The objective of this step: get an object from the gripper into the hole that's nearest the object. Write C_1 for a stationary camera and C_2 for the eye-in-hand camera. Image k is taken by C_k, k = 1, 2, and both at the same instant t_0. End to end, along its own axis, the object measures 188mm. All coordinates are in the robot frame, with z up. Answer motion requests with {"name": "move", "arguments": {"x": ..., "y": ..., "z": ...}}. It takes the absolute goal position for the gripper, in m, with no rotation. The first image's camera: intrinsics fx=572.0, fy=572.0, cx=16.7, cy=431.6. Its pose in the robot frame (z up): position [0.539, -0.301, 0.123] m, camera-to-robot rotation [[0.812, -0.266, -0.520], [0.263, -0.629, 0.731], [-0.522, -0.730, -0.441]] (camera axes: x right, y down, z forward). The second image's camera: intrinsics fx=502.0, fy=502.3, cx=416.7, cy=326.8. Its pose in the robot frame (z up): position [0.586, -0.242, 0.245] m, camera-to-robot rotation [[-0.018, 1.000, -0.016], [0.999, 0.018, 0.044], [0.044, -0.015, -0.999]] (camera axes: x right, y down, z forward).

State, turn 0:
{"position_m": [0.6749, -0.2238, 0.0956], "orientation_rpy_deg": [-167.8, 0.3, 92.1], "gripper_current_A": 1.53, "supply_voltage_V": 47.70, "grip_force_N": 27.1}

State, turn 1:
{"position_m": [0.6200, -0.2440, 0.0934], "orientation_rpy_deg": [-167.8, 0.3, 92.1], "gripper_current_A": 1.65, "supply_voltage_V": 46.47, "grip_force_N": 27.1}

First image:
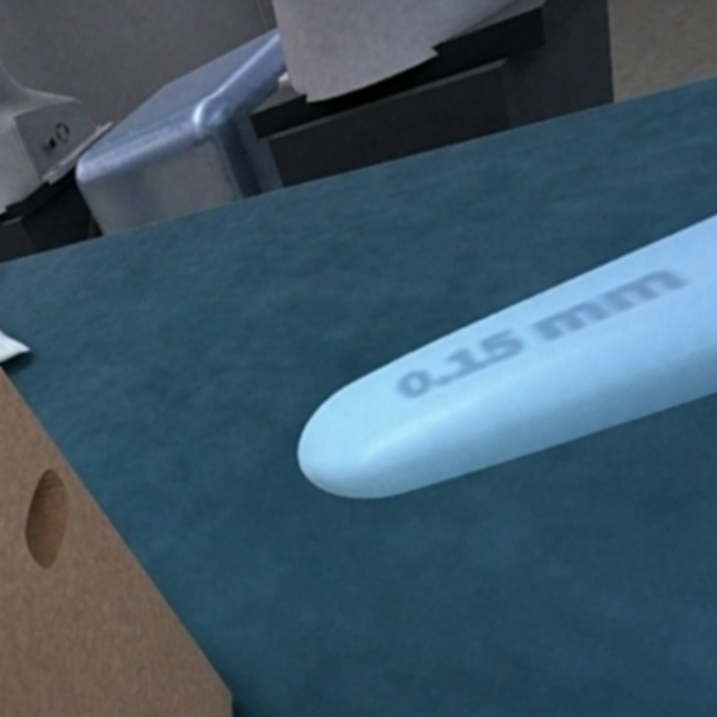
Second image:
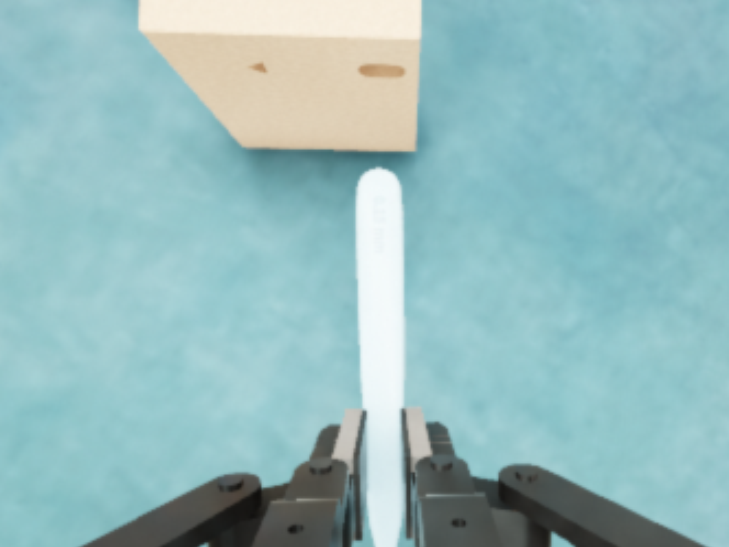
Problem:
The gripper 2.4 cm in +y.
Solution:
{"name": "move", "arguments": {"x": 0.6200, "y": -0.2200, "z": 0.0934}}
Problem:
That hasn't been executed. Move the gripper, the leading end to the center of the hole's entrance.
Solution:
{"name": "move", "arguments": {"x": 0.5866, "y": -0.2436, "z": 0.0937}}
